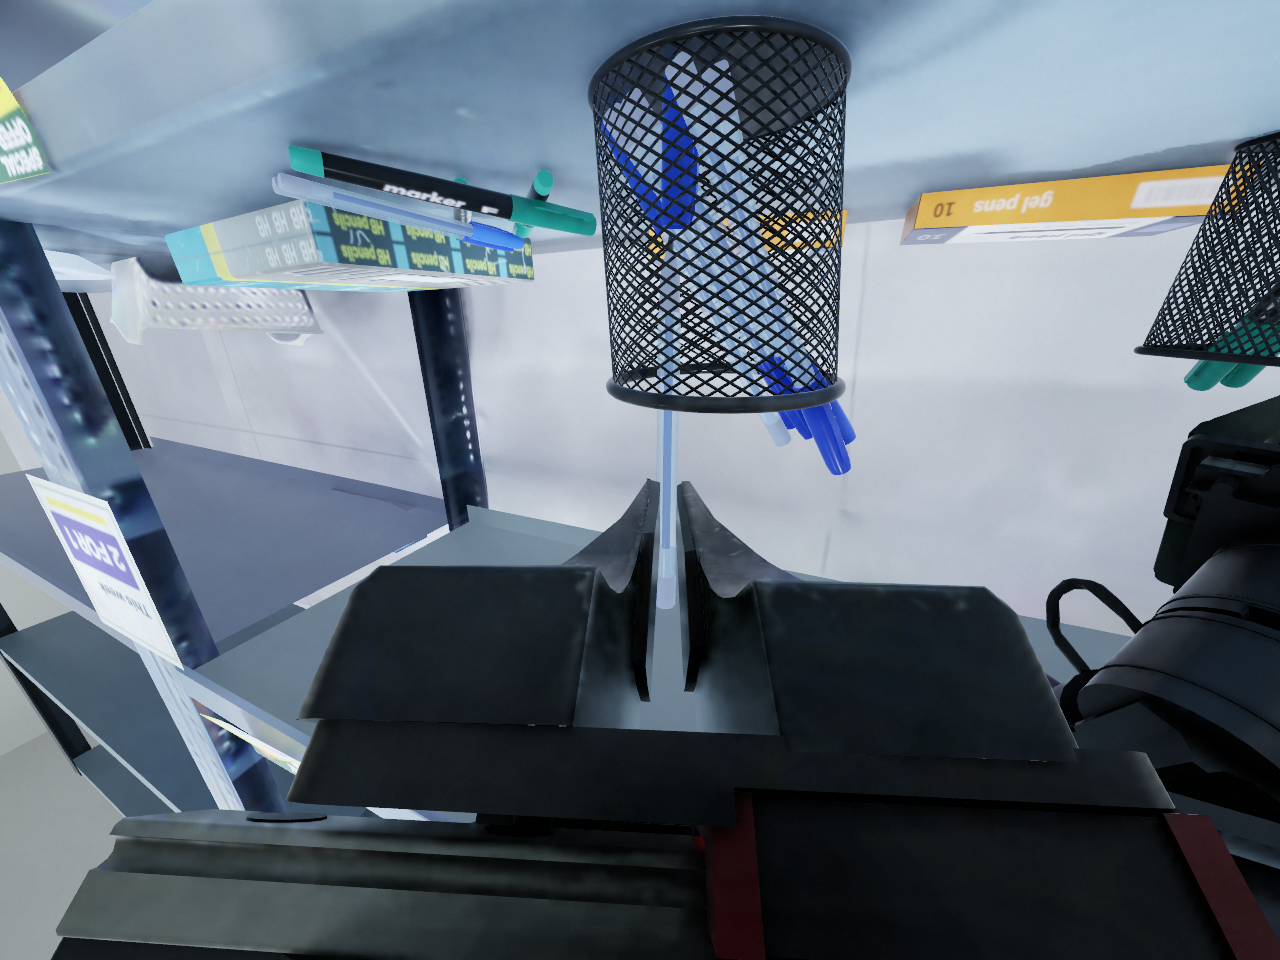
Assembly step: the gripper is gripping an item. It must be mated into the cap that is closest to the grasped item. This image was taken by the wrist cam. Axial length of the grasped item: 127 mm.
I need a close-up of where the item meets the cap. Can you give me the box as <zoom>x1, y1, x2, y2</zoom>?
<zoom>630, 210, 740, 320</zoom>
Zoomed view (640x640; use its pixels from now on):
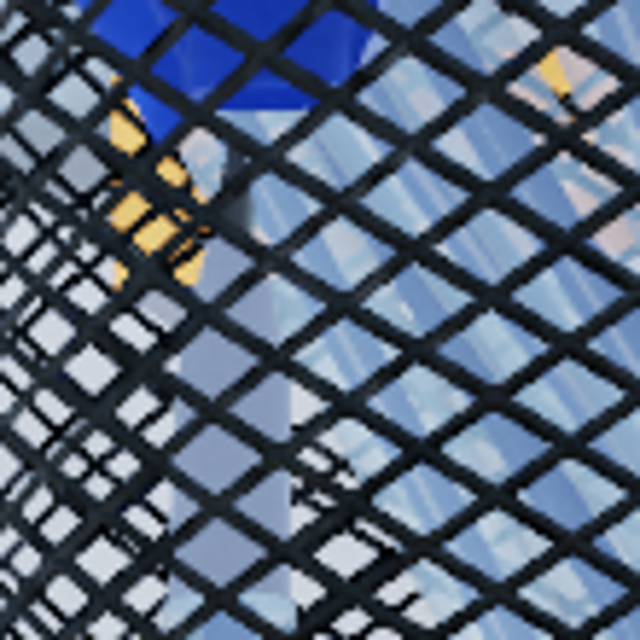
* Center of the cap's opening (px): (271,99)
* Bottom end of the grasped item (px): (236,128)
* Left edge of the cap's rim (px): (201,101)
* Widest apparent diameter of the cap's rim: 137 px
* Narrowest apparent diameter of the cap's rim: 24 px
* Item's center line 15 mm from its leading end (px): (231,418)
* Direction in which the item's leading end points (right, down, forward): [0.00, -0.99, -0.17]
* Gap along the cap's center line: 1.4 mm
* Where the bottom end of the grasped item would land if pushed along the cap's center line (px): (236,99)
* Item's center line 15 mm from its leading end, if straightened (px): (235,428)

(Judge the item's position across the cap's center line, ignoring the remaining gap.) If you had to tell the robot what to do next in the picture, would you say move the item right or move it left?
I'd say move it right.

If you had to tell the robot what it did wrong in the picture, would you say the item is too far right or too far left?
I'd say it's too far left.

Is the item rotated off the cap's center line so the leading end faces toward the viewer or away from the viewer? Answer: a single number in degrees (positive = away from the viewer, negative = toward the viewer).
12

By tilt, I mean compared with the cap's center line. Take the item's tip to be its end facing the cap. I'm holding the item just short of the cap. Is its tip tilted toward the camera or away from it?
Away from the camera.
